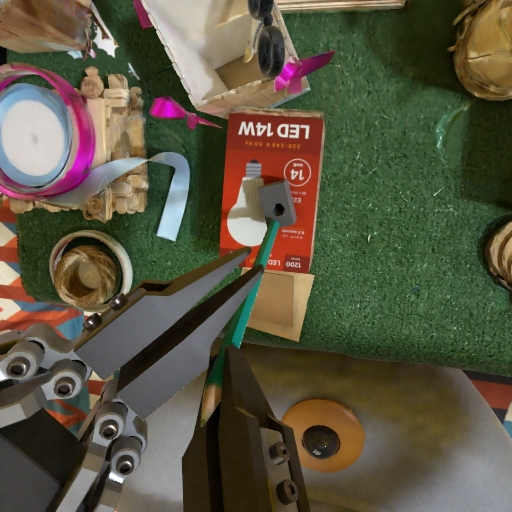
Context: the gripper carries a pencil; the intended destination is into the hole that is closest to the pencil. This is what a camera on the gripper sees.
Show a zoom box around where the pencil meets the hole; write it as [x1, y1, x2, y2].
[220, 170, 320, 270]
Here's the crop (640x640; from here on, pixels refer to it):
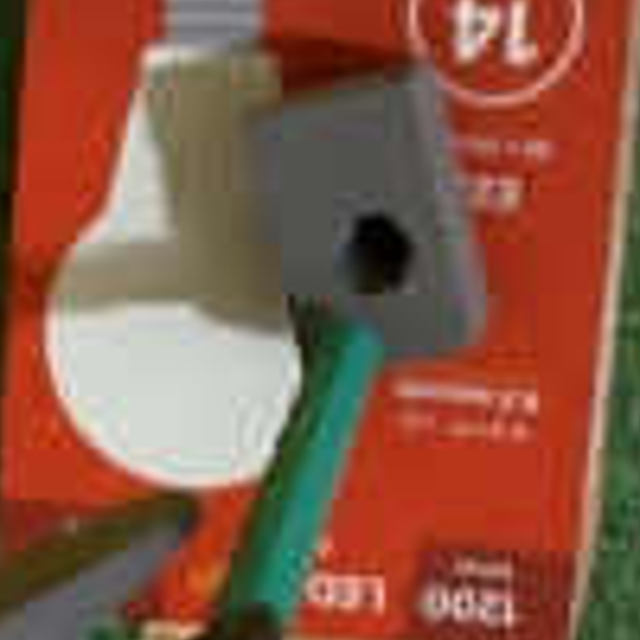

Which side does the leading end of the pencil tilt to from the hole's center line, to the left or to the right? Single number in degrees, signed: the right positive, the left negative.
-0.4

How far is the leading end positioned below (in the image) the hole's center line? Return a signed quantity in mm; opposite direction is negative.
9.4

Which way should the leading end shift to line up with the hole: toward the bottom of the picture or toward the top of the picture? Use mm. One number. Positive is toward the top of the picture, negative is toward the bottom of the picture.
9.4

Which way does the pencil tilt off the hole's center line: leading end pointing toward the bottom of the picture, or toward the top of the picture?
up
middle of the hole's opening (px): (371, 254)
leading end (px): (347, 350)
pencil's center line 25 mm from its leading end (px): (316, 437)
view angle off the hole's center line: 10.7°
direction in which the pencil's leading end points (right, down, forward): [0.17, -0.42, 0.89]

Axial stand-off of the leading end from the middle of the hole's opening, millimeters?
Hard to tell when looking along the axis: about 0 to 28 mm. A look from the side would settle it.
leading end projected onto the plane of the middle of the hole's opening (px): (356, 338)
